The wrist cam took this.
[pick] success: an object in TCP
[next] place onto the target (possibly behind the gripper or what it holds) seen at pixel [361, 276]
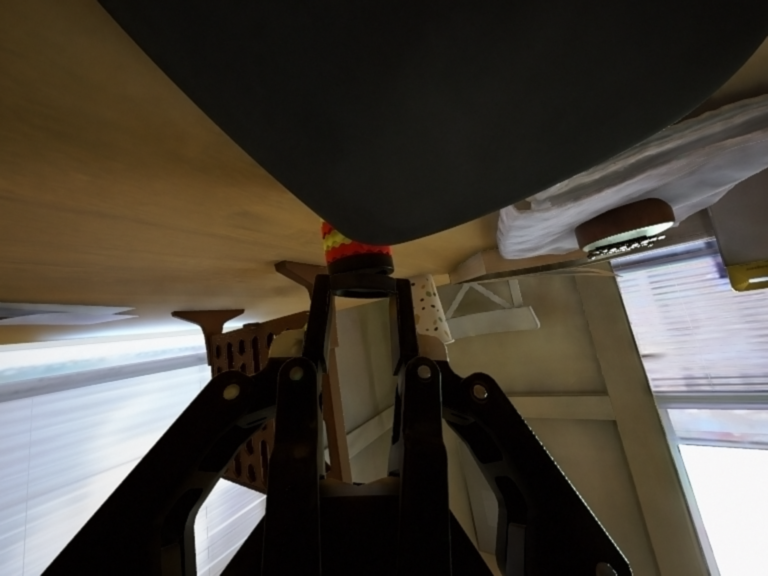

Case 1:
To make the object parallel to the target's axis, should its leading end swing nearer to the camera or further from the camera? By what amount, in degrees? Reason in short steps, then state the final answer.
If it were straight, the object would be seen about 79° from end-on
It's seen about 78° from end-on
Its rear end leans 79 - 78 = 1° nearer to the camera, so its leading end points further from the camera
Final answer: Nearer, 1 deg
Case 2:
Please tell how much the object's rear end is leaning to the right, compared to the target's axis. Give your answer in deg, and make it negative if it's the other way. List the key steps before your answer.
Leading end at [362, 280]
10 mm back along its center line: [362, 302]
If it were straight, that would be at [366, 302]
The difference has a component of 4.1 px to the left
At about 2.25 px/mm, that's 4.1 / 2.25 = 1.8 mm
Its rear end leans asin(1.8 / 10) = 10° that way, so its leading end points to the right
Final answer: -10
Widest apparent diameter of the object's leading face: 69 px
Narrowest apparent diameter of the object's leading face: 14 px
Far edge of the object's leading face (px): [363, 286]
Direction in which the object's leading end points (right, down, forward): [0.02, -0.98, 0.17]
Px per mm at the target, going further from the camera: 0.4
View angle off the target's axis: 78 deg
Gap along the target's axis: 3.4 mm
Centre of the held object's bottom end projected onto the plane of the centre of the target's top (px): [361, 273]
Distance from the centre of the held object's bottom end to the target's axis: 7.4 mm
